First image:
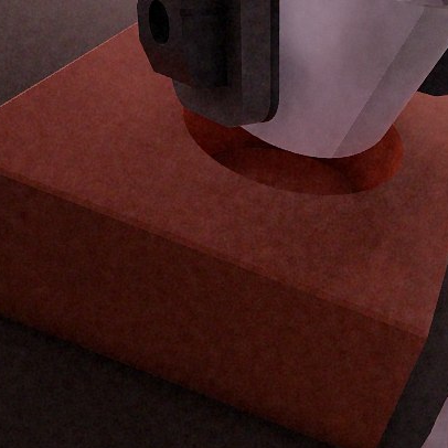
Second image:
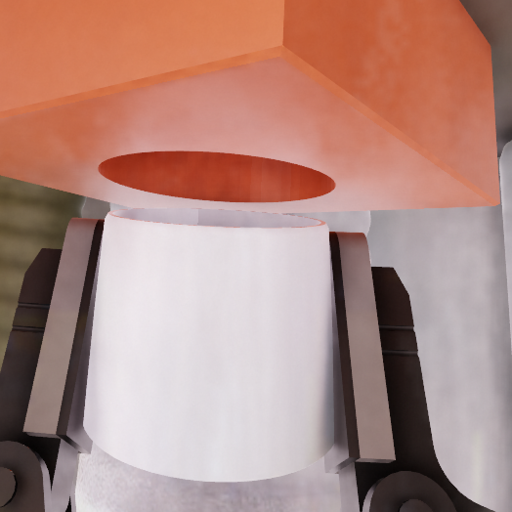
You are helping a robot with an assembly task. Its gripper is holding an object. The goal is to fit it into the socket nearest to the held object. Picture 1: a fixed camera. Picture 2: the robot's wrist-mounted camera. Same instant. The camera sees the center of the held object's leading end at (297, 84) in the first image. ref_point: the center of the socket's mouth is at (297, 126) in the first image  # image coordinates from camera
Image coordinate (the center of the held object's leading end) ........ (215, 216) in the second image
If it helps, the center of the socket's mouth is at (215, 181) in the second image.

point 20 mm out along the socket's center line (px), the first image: (318, 33)
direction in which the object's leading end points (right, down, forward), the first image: [-0.41, 0.60, 0.69]
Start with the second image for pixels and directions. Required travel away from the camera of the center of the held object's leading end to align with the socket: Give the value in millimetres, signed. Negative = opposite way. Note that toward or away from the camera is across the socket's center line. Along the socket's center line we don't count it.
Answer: +3.7
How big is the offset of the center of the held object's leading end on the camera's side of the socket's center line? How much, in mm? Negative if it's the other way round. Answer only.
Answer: +3.7
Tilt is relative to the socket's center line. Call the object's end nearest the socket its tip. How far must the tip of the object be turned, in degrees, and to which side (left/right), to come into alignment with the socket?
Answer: 2 degrees, right
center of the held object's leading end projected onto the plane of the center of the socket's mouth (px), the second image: (218, 177)
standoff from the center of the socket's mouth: 7.1 mm
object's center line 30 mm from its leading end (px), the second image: (209, 385)
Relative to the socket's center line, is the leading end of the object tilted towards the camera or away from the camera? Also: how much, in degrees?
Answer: towards, 13 deg
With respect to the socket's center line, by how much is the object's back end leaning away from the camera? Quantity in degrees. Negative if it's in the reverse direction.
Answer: +13
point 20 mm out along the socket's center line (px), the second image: (207, 289)
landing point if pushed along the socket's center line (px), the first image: (290, 115)
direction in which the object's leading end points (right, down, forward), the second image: [0.04, -1.00, 0.05]
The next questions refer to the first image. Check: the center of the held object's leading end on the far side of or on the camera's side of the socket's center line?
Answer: far side
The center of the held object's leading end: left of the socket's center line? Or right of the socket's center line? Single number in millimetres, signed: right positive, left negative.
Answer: -1.9
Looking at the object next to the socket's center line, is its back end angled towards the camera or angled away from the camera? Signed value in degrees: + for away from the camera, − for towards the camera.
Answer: -9
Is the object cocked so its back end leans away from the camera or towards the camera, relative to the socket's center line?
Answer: towards
